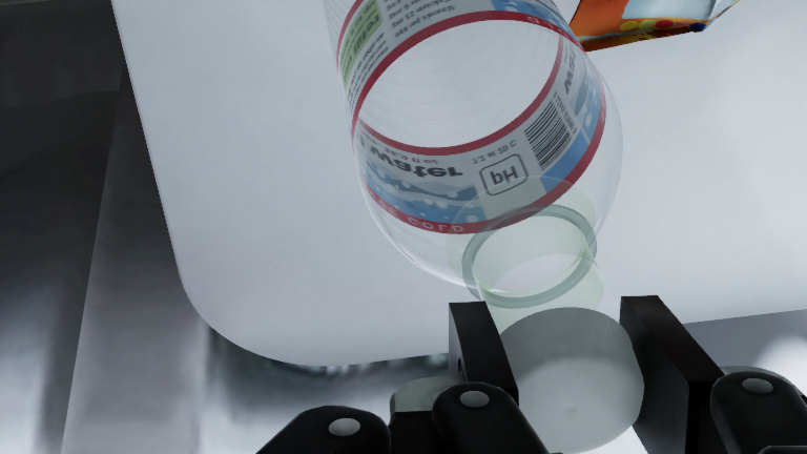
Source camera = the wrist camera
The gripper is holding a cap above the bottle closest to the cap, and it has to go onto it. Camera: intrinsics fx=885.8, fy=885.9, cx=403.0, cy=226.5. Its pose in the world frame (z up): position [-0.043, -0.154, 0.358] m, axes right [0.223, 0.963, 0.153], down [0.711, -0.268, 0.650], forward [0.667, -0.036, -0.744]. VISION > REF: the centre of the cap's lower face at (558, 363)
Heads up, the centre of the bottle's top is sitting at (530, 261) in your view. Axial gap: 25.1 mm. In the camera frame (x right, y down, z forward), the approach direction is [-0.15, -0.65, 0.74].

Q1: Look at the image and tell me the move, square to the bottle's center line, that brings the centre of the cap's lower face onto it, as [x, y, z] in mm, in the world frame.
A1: [-2.0, 1.6, 0.0]
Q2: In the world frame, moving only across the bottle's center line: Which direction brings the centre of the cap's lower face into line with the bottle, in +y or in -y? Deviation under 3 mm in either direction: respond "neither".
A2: neither
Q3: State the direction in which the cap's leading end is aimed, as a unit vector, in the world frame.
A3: [0.11, 0.08, -0.99]
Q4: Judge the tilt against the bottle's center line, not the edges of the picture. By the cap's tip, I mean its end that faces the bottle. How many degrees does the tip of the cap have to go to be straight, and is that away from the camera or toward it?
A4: 7°, toward the camera
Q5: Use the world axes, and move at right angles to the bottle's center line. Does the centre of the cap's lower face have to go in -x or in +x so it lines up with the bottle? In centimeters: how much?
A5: 0.20 cm -x
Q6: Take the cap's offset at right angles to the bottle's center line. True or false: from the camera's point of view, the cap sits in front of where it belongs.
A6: False
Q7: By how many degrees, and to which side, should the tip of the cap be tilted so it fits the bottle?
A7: 4° to the left
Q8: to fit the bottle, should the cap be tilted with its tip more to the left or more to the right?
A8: left
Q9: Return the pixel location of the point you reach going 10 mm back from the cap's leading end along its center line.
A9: (569, 403)
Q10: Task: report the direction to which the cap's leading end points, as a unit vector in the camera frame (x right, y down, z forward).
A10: [-0.05, -0.59, 0.81]
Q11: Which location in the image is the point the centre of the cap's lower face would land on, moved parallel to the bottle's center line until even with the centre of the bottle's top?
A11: (523, 270)
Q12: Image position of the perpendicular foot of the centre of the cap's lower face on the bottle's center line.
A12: (565, 353)
